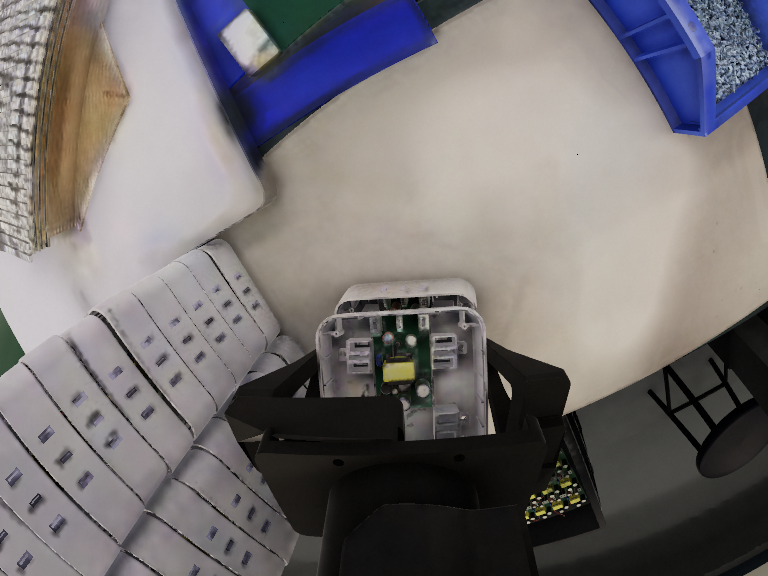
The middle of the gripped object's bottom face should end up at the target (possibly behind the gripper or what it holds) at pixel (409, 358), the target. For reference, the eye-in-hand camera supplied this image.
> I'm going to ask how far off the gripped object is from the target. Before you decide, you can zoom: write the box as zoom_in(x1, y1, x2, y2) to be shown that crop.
zoom_in(240, 240, 510, 510)
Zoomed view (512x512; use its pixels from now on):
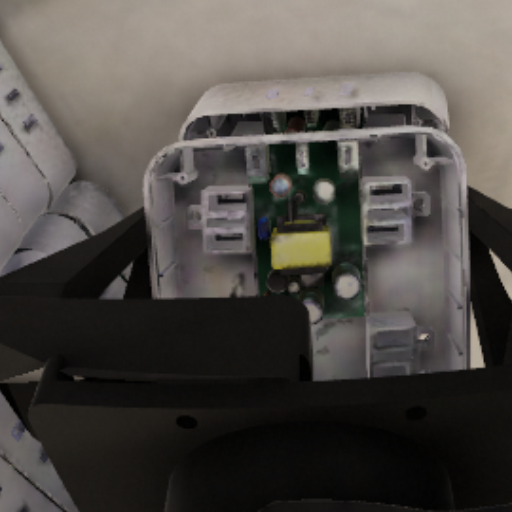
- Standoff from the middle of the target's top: 29.9 mm

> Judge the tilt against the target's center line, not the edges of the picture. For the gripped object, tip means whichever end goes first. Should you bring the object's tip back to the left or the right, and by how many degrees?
The right, 2°
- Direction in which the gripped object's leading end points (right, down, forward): [0.07, 0.03, 1.00]
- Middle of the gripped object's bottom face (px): (311, 276)

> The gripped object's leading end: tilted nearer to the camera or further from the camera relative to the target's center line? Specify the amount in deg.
Further, 27°

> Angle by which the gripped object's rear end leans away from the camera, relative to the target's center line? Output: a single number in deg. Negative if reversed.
-27
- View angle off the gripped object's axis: 14°
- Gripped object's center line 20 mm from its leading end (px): (310, 292)
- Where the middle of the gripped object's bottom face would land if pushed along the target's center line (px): (323, 223)

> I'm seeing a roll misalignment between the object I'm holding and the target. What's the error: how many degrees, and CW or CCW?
2° CW
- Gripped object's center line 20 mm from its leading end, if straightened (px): (302, 318)
